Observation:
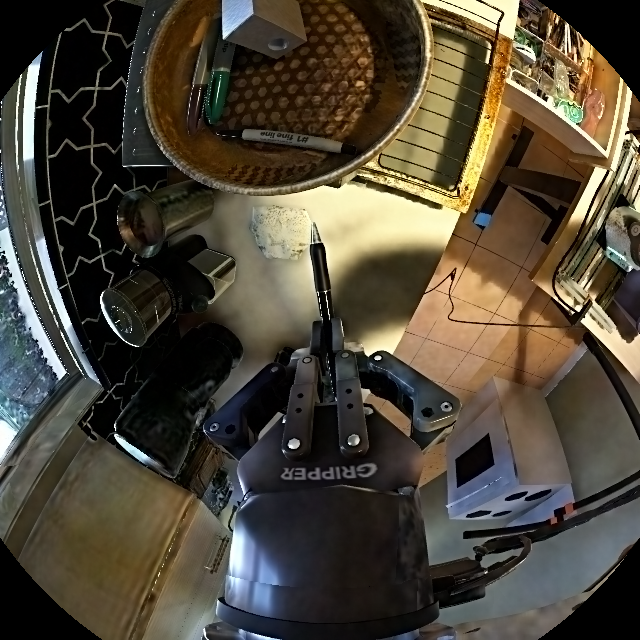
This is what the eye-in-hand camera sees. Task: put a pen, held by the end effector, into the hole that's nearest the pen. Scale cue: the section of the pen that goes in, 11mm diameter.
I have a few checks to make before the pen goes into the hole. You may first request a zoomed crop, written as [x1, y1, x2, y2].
[100, 0, 420, 320]
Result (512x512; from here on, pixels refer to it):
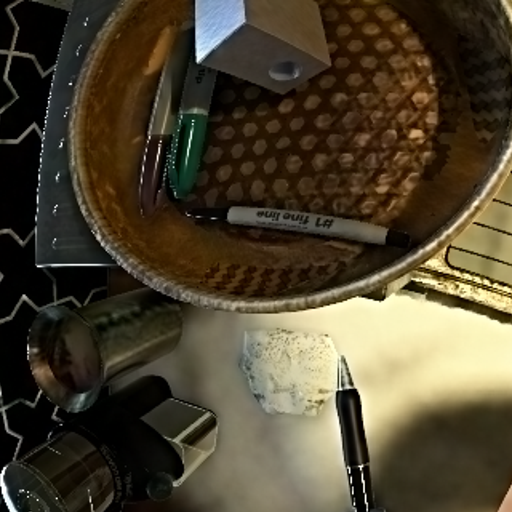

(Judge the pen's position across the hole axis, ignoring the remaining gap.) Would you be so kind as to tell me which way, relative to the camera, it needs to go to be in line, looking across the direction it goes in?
Toward the camera

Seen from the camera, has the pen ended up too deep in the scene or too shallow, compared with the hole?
Too deep

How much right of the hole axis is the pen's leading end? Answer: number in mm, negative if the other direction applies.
5

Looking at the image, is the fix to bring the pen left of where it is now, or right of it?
The fix is to bring it left.

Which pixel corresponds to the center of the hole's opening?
(285, 71)

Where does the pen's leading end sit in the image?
(341, 355)

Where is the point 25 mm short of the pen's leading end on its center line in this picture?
(349, 412)

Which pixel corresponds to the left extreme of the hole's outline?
(269, 74)

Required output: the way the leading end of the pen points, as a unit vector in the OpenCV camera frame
[-0.15, -0.95, -0.26]

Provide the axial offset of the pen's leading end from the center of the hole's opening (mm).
154

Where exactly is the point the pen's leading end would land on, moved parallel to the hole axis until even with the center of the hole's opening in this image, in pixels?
(295, 73)

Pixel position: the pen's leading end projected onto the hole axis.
(330, 357)
